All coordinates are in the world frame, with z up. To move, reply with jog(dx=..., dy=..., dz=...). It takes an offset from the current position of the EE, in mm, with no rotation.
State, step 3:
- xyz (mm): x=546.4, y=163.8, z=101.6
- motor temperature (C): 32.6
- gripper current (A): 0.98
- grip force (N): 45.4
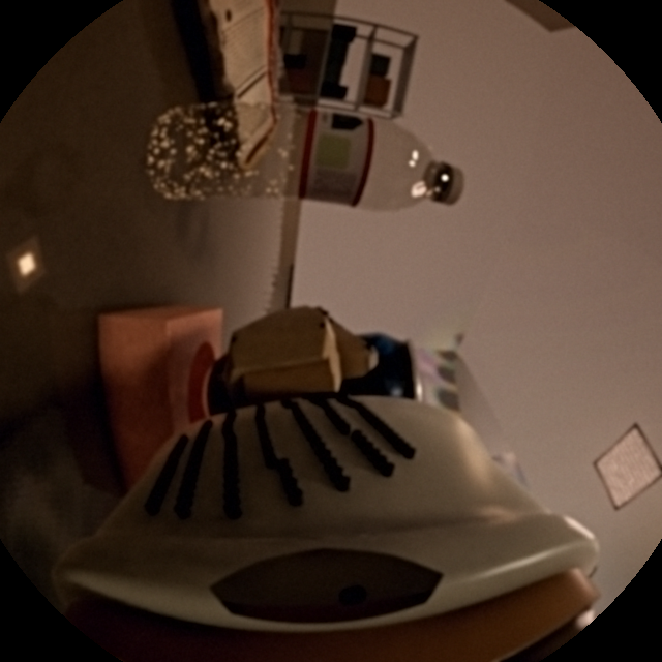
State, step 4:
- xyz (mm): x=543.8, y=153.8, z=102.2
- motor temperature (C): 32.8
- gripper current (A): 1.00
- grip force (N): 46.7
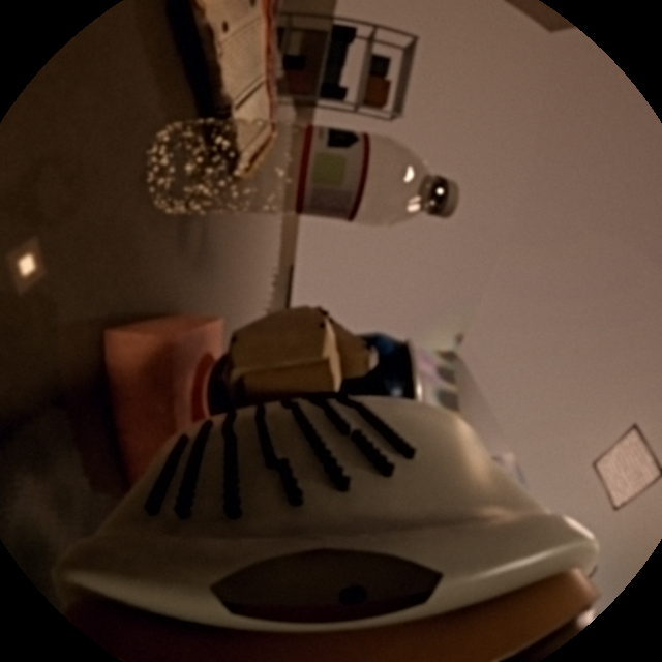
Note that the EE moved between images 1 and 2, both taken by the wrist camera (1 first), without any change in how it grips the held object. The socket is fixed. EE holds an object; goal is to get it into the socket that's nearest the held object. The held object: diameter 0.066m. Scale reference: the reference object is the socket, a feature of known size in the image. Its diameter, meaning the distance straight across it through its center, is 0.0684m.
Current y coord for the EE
153.8

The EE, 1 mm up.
jog(dx=0.0, dy=0.0, dz=1.0)
